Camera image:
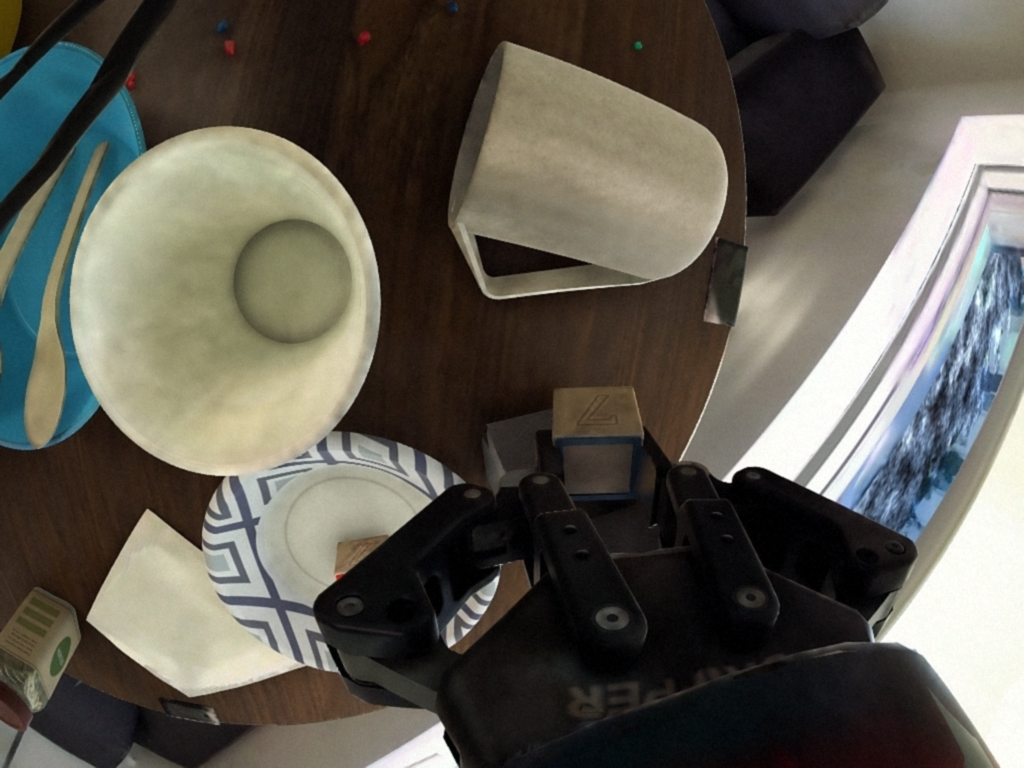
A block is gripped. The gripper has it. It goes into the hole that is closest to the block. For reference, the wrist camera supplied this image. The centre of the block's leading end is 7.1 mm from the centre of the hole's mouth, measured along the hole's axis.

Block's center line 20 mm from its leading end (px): (596, 432)
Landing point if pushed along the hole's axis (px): (594, 486)

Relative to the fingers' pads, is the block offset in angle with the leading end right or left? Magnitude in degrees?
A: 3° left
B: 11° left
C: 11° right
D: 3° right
D

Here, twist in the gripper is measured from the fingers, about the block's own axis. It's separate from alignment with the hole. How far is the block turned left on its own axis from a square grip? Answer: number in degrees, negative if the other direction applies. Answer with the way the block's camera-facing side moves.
6

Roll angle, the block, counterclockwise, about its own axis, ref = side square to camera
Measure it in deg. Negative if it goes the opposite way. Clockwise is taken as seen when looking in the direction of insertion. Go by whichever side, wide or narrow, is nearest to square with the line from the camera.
5
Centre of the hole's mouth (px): (585, 486)
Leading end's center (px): (594, 473)

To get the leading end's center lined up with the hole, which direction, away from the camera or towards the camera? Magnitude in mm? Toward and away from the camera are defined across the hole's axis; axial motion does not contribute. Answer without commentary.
0.3 mm away
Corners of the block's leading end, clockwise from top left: (555, 449), (629, 447), (638, 500), (555, 503)

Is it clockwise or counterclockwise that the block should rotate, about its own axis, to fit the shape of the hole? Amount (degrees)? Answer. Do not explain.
21° counterclockwise
